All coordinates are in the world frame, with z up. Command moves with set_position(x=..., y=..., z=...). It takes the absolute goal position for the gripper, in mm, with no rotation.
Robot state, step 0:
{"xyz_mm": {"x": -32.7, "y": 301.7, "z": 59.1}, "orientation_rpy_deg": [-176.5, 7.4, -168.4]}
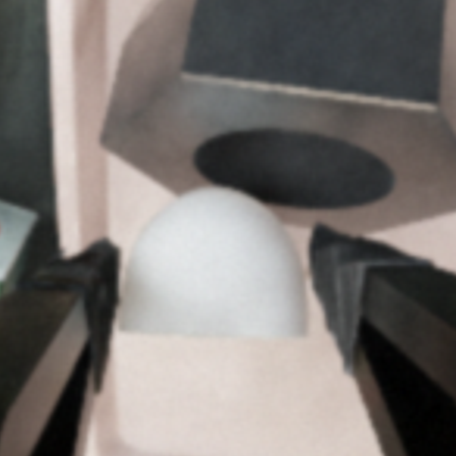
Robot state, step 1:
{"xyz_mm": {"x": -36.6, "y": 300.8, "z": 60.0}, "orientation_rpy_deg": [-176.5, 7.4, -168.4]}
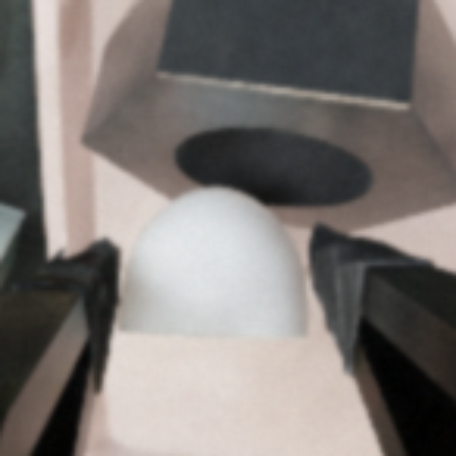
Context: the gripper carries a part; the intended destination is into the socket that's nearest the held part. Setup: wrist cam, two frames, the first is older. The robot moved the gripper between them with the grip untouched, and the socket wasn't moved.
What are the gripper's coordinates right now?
{"x": -36.6, "y": 300.8, "z": 60.0}

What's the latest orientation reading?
[-176.5, 7.4, -168.4]

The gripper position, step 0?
{"x": -32.7, "y": 301.7, "z": 59.1}

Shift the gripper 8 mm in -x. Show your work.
Now at {"x": -36.6, "y": 300.8, "z": 60.0}
Move by {"x": -8.0, "y": 0.0, "z": 0.0}
x: -36.6 - 8.0 = -44.6
y: 300.8 + 0.0 = 300.8
z: 60.0 + 0.0 = 60.0
Answer: set_position(x=-44.6, y=300.8, z=60.0)
